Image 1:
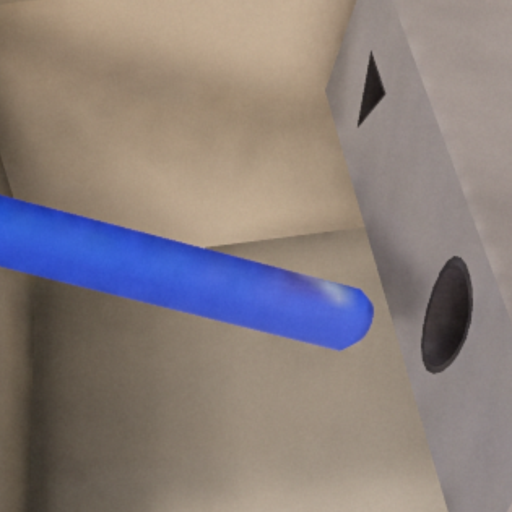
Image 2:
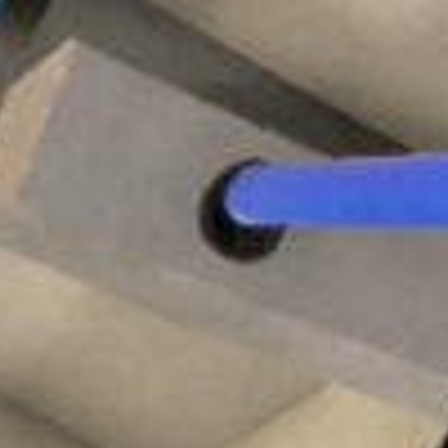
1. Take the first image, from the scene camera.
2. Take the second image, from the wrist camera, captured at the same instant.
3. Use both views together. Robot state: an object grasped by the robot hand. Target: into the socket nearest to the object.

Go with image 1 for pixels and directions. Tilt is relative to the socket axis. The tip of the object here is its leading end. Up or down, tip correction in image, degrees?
Up 7°

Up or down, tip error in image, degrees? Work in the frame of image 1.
Down 7°

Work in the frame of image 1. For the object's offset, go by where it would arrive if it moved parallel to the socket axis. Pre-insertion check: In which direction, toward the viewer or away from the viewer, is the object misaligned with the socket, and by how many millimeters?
Toward the viewer, 3.8 mm

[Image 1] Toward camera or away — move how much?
3.8 mm away from the camera.

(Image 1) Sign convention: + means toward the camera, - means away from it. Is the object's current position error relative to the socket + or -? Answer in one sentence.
The error is +.

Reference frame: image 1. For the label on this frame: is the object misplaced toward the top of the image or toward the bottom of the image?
Bottom
